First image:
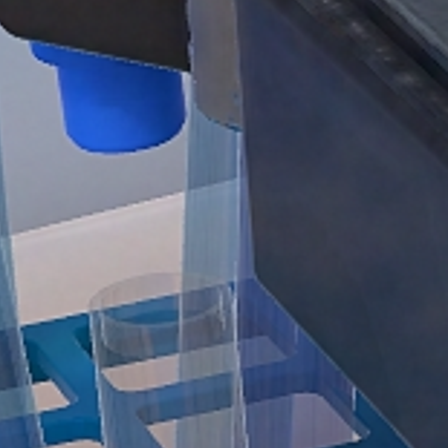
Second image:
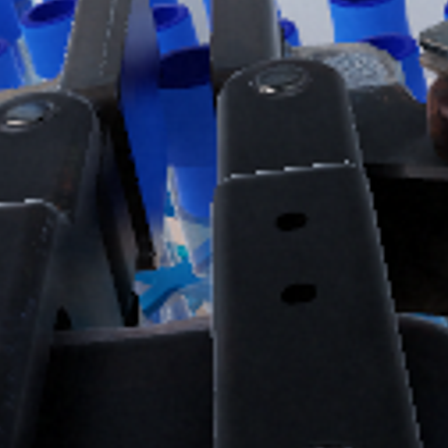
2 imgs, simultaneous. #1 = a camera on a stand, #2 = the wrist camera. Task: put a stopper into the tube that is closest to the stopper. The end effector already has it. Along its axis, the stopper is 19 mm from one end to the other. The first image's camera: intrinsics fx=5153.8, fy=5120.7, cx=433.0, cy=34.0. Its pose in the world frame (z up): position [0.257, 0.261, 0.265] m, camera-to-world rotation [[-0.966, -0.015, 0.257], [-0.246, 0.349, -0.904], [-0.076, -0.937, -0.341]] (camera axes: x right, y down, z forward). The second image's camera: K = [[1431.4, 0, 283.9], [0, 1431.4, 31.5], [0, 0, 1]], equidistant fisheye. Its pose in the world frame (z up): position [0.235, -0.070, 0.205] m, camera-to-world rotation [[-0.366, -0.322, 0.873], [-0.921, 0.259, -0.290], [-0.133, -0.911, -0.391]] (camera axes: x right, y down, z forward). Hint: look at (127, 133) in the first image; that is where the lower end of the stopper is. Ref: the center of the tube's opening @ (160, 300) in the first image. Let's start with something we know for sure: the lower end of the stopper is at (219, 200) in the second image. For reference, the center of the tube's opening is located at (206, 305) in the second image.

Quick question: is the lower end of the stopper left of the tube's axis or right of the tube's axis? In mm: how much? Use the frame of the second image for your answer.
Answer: Right, 4.1 mm
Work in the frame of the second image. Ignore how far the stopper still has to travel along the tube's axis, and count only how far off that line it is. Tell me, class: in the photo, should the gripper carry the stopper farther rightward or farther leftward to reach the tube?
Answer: It should carry it farther leftward.
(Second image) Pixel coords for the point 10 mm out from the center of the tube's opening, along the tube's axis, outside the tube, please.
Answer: (193, 240)
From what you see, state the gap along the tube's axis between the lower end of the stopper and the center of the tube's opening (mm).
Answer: 12.6 mm
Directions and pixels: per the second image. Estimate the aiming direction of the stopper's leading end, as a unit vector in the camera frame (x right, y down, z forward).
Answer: [0.15, 0.92, 0.37]
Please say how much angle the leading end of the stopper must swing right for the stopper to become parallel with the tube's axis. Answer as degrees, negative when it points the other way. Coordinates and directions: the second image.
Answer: -1
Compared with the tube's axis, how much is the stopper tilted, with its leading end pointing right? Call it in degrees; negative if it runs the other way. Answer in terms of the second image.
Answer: 1
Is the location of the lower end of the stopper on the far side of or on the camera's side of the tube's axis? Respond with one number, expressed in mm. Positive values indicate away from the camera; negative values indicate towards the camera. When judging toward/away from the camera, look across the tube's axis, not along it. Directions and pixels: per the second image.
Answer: 4.1
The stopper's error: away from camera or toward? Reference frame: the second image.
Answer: Away from the camera.
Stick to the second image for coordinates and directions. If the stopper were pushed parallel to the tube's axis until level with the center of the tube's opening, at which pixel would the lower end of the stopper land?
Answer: (234, 283)
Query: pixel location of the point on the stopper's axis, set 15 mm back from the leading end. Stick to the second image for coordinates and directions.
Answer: (198, 93)
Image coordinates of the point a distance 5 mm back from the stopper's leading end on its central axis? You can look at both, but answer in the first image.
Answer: (119, 76)
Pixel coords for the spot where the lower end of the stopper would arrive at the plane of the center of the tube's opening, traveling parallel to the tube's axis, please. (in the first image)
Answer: (142, 275)
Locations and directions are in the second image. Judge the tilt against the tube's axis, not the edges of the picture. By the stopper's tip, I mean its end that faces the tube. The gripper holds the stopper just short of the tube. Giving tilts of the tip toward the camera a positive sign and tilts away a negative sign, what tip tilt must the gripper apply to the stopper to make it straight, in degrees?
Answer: -2°
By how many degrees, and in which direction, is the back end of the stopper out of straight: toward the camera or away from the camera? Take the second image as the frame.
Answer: 2°, away from the camera
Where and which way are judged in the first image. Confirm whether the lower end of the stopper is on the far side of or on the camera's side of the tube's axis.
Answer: Far side
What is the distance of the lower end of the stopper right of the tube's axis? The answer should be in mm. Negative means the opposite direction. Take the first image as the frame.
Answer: -1.2
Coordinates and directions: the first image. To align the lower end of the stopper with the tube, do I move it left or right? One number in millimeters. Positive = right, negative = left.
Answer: 1.2
